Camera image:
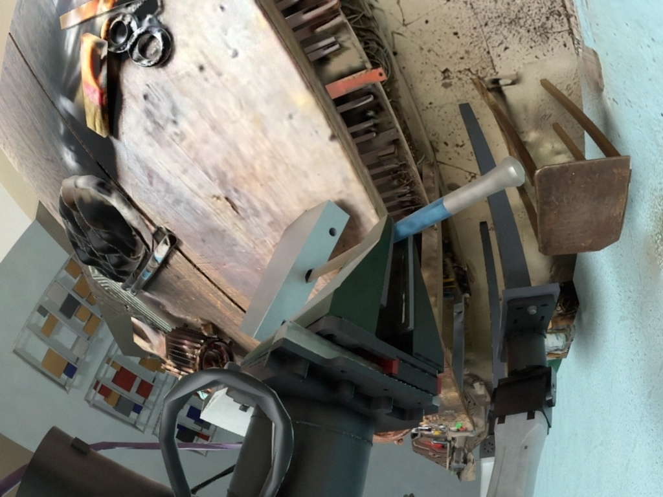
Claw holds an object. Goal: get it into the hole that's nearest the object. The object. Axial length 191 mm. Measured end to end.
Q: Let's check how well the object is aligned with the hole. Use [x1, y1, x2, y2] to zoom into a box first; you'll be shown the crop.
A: [270, 220, 370, 320]
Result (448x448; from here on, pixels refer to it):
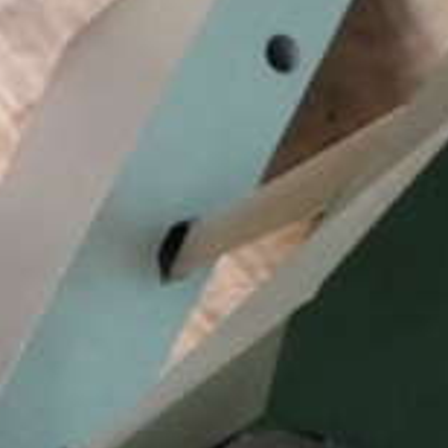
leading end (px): (179, 254)
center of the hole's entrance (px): (180, 250)
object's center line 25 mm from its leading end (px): (241, 223)
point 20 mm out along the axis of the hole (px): (230, 245)
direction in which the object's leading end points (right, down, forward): [-0.50, 0.30, 0.81]
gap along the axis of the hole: 3 mm
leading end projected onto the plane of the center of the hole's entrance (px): (172, 255)

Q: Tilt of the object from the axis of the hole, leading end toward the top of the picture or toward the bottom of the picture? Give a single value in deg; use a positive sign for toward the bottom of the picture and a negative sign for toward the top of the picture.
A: +10

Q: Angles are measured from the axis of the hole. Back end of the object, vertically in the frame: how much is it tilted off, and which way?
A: 10°, up
